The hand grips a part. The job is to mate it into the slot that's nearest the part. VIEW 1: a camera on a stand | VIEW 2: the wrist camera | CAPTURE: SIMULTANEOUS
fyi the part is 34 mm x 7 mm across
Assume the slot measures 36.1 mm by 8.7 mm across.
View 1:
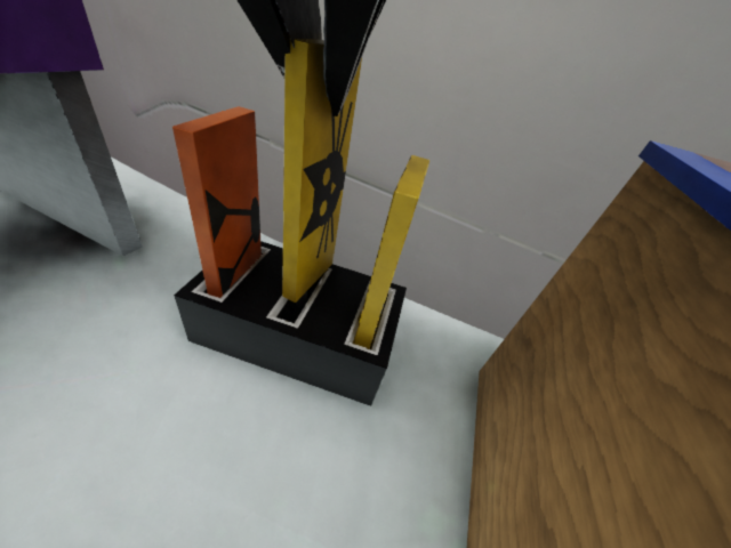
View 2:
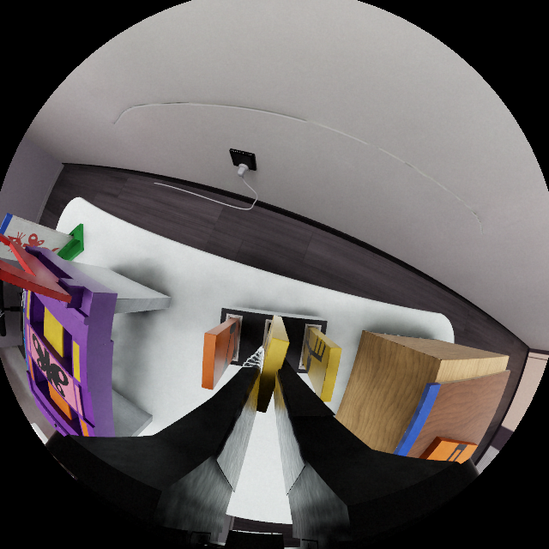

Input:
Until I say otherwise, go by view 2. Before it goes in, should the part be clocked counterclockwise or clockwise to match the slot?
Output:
counterclockwise
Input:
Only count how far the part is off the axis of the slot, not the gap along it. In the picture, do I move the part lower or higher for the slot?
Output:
Move it lower in the picture.
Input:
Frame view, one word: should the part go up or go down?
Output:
down
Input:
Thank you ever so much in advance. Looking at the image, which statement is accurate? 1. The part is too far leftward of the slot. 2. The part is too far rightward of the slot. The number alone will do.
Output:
2
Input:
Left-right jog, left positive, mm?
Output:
0.9 mm
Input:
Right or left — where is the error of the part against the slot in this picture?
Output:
Right
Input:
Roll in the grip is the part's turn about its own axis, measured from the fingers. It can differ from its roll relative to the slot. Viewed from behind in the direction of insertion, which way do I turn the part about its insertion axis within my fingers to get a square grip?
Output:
Anticlockwise
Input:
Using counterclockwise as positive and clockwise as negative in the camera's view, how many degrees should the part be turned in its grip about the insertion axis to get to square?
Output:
+13.1°
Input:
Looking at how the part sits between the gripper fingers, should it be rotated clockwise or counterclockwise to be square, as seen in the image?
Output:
Counterclockwise
